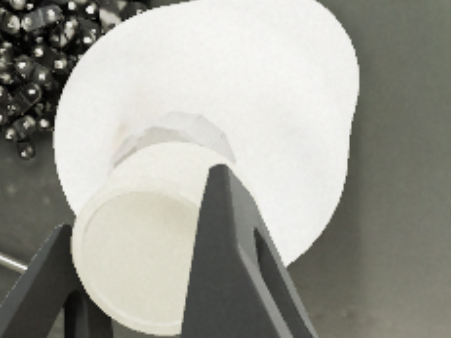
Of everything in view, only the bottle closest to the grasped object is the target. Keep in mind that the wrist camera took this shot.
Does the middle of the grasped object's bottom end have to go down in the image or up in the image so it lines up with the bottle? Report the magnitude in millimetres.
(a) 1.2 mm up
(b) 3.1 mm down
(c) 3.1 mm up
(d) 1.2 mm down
c
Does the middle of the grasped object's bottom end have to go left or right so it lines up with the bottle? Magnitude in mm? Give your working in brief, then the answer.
Leading end at (181, 219), bottle at (163, 184)
Gap along the axis ≈ 16.2 mm
Pushed straight on, it lands at (196, 198)
Its miss has a component of 33.1 px right
Scale that way ≈ 3.65 px/mm
Offset = 33.1 / 3.65 = 9.1 mm
Final answer: left, 9.1 mm
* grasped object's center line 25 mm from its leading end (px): (150, 260)
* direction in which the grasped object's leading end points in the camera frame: [0.30, -0.23, 0.93]
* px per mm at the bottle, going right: 3.6
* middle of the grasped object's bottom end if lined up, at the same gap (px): (145, 203)
